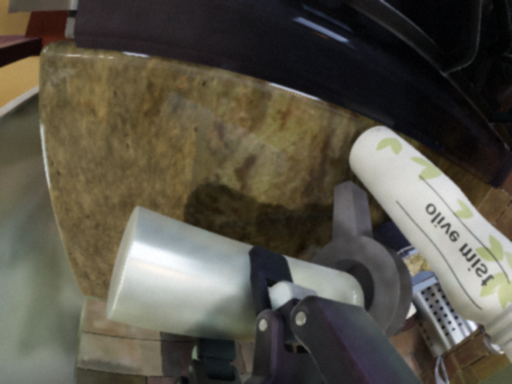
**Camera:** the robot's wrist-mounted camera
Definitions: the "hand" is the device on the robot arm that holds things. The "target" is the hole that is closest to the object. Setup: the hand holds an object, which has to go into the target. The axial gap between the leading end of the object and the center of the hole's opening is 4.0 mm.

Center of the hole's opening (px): (343, 292)
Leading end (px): (334, 305)
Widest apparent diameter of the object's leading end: 69 px
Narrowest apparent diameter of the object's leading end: 55 px
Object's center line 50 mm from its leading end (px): (287, 300)
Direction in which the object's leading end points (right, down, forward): [0.79, 0.36, 0.49]
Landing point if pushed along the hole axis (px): (337, 305)

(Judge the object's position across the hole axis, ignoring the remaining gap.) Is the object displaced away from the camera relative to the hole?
Yes

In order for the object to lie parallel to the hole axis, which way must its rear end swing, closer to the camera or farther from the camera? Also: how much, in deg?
Closer, 1.1 degrees

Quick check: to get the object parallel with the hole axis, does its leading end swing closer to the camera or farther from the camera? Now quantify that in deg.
Farther, 1.1 degrees
